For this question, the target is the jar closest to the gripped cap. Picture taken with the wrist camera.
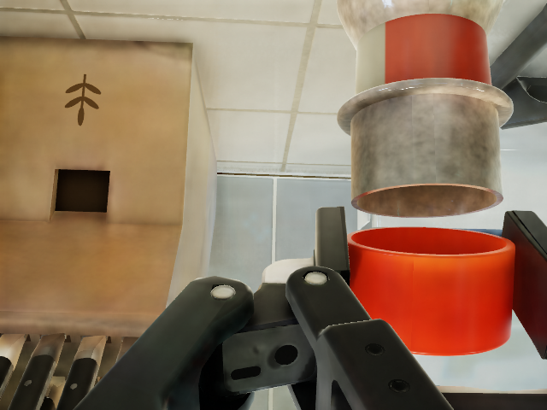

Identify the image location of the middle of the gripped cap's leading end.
[426, 239]

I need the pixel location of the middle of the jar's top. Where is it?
[425, 202]

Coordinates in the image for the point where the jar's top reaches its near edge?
[424, 183]

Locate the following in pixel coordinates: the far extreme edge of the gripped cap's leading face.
[427, 226]

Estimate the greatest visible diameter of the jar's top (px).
152 px

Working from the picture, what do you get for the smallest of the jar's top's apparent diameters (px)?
34 px

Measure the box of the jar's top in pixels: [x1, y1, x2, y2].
[351, 183, 503, 217]

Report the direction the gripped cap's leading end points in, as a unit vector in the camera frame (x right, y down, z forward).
[0.00, -0.99, -0.12]

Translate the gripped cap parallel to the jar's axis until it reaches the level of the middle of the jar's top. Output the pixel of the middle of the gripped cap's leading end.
[425, 205]

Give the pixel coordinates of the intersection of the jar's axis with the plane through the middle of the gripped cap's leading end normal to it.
[426, 237]

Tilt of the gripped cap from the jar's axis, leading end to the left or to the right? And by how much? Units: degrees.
right, 3 degrees

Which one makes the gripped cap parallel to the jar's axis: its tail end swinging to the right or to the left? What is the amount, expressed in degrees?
right, 3 degrees

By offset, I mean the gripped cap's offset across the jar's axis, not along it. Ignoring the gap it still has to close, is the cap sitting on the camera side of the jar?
No

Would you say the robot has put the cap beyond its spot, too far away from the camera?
Yes

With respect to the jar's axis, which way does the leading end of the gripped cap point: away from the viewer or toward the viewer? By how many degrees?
toward, 20 degrees

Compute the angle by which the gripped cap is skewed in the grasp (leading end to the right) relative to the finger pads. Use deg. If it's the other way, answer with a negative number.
-1
